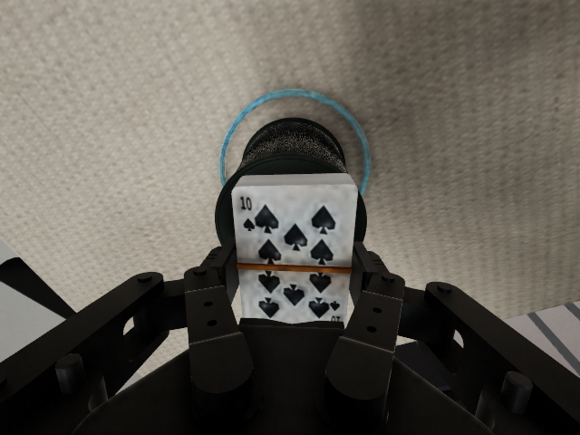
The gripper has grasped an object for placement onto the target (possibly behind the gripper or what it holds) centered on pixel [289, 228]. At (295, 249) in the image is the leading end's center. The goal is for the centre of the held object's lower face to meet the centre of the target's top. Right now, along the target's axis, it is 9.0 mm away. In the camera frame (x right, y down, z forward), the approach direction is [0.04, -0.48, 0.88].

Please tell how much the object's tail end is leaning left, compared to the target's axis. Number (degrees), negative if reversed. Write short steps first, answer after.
Leading end at (295, 249)
20 mm back along its center line: (294, 270)
If it were straight, that would be at (294, 273)
The difference has a component of 0.1 px right
At about 2.08 px/mm, that's 0.1 / 2.08 = 0.0 mm
Its tail end leans asin(0.0 / 20) = 0° that way
So: 0
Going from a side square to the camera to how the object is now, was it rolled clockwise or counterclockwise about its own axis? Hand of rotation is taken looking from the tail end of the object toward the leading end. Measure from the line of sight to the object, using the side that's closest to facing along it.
counterclockwise
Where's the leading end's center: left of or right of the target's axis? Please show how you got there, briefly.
Leading end at (295, 249), target at (289, 228)
Gap along the axis ≈ 9.0 mm
Pushed straight on, it lands at (295, 240)
Its miss has a component of 6.5 px right
Scale that way ≈ 1.77 px/mm
Offset = 6.5 / 1.77 = 3.7 mm
So: right
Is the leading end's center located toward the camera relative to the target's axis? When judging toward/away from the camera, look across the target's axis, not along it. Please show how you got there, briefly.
Leading end at (295, 249), target at (289, 228)
Gap along the axis ≈ 9.0 mm
Pushed straight on, it lands at (295, 240)
Its miss has a component of 11.3 px away from the camera
Scale that way ≈ 1.51 px/mm
Offset = 11.3 / 1.51 = 7.5 mm
So: no
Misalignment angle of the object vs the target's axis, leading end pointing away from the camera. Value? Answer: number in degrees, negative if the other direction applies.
+5
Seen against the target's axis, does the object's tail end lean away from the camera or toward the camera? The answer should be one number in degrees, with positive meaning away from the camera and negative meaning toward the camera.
-5
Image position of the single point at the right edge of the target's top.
(366, 233)
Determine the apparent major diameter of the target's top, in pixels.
153 px
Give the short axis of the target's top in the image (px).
132 px
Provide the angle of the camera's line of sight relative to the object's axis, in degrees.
30 degrees
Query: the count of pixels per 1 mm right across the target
1.8
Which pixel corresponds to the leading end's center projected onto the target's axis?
(289, 237)
